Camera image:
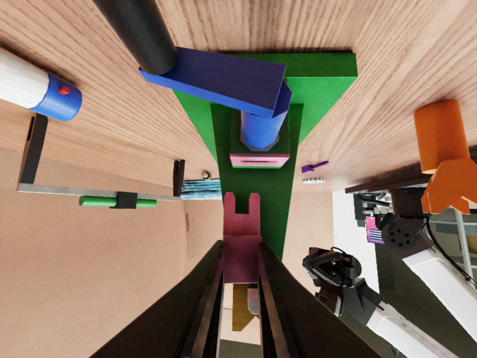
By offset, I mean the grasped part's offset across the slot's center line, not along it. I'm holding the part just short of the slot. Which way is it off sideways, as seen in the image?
Left.
